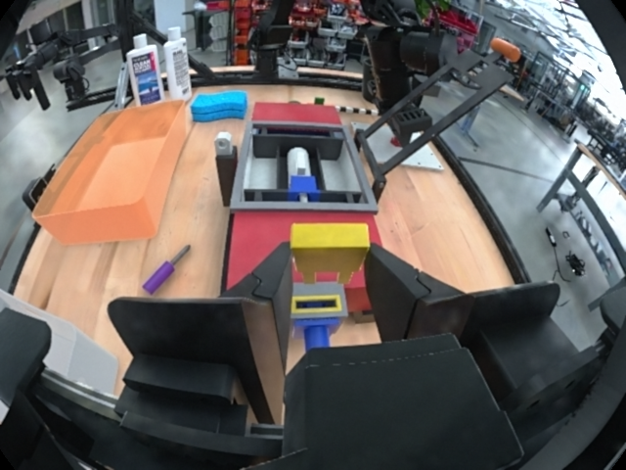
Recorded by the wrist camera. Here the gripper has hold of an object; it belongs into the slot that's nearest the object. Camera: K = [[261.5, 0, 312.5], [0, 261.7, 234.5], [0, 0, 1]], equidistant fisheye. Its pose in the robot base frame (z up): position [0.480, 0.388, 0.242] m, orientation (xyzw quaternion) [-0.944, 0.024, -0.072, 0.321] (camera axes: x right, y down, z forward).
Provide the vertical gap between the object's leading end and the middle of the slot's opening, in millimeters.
28.0
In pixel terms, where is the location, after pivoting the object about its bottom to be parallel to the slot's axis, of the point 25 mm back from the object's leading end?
[334, 260]
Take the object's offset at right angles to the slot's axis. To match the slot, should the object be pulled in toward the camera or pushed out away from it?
Pulled in
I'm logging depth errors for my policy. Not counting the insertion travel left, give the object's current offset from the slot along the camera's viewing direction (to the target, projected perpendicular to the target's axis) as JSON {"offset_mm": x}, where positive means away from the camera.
{"offset_mm": 2.5}
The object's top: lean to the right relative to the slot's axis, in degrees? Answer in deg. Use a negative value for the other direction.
-5
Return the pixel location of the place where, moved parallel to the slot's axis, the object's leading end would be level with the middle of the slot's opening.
[319, 301]
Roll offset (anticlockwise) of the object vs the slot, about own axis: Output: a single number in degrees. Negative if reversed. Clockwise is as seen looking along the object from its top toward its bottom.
-5
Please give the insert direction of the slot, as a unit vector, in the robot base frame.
[0.00, 0.00, -1.00]
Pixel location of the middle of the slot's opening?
[316, 303]
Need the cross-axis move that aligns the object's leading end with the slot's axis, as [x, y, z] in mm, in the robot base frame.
[-2.4, -1.7, 0.0]
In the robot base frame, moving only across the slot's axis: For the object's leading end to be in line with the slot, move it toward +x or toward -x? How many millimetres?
2.4 mm -x
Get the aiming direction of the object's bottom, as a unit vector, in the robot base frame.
[0.16, 0.16, -0.97]
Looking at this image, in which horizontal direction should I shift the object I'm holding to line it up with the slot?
To the left.
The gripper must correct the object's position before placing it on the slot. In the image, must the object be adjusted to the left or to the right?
To the left
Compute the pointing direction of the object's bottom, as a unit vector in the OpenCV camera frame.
[0.02, 0.47, 0.88]
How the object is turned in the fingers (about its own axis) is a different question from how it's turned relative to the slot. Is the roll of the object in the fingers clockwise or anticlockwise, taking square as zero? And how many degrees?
2° clockwise
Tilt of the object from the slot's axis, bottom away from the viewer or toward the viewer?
away
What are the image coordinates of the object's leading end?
[326, 282]
